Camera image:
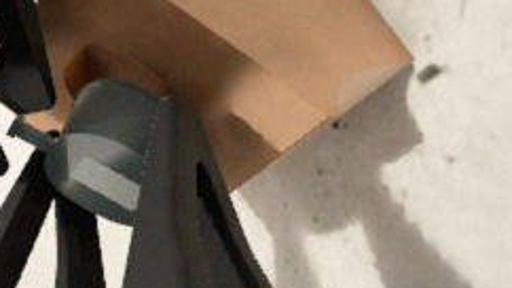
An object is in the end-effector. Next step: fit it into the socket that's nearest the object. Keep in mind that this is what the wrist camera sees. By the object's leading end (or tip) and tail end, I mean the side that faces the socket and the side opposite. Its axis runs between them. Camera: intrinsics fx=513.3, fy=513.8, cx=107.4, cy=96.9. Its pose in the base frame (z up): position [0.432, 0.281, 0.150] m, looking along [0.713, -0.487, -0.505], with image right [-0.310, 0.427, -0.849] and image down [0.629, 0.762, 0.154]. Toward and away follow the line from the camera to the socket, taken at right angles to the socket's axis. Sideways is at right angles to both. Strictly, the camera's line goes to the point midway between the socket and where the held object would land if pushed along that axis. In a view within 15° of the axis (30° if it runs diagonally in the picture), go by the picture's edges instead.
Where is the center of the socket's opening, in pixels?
[117, 94]

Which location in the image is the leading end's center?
[131, 125]

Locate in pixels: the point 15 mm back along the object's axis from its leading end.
[116, 167]

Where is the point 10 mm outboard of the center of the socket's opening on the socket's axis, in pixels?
[102, 116]

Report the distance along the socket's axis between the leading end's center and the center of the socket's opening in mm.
8 mm

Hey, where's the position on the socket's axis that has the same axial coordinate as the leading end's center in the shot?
[104, 112]

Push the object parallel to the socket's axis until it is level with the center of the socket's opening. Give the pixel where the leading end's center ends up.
[143, 107]

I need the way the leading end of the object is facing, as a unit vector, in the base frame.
[0.02, -0.71, -0.70]

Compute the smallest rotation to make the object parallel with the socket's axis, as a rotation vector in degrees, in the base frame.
[8, 2, -2]

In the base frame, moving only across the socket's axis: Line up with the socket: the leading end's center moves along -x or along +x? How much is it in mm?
1 mm +x

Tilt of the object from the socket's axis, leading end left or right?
left

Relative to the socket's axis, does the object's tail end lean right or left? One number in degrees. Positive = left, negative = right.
-8
